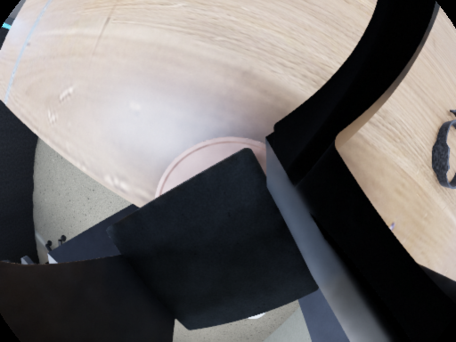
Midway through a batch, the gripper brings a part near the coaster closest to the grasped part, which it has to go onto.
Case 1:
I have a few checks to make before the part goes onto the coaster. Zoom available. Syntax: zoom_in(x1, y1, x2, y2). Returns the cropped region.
zoom_in(120, 70, 370, 320)
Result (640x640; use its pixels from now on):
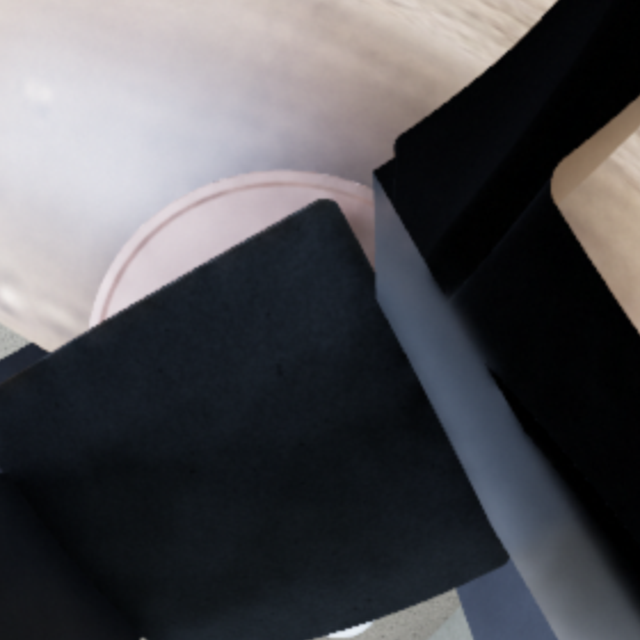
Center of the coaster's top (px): [282, 383]
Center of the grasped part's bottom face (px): [269, 366]
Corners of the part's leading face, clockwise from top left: [108, 317], [321, 196], [431, 406], [226, 498]
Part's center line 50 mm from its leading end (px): [231, 507]
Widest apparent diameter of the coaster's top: 376 px
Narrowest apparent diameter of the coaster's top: 348 px
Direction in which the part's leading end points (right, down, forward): [0.07, -0.12, 0.99]
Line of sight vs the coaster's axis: 23°
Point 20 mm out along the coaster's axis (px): [277, 423]
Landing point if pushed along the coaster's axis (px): [270, 358]
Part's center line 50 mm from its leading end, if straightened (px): [238, 508]
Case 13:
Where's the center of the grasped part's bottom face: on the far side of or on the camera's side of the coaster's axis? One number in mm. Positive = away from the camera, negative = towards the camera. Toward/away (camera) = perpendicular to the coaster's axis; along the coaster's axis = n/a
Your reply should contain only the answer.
-5.6
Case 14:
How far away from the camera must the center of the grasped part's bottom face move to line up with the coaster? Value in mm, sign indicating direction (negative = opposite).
5.6
